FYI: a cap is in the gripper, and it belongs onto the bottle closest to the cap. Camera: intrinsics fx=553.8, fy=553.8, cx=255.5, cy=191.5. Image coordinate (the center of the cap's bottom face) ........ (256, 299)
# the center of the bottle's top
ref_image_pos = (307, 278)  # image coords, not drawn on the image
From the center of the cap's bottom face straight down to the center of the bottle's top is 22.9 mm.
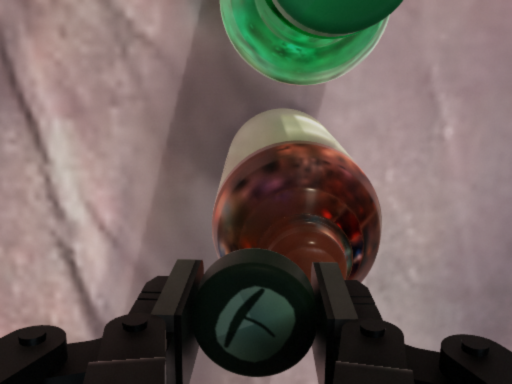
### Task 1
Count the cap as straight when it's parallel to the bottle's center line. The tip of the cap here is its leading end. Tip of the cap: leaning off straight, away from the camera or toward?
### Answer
Away

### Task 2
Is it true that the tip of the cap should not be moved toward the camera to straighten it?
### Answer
No
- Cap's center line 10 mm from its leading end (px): (256, 315)

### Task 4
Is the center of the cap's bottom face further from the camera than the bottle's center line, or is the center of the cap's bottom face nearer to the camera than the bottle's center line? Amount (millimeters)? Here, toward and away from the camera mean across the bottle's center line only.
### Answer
Nearer, 5 mm

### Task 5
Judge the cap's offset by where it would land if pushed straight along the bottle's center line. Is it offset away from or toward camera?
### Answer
Toward

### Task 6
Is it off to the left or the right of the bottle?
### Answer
left

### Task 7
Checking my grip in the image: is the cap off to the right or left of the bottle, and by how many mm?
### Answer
Left, 15 mm
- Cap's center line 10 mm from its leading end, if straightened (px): (256, 317)
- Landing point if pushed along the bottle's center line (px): (257, 266)
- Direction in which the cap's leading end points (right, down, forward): [0.01, -0.20, 0.98]
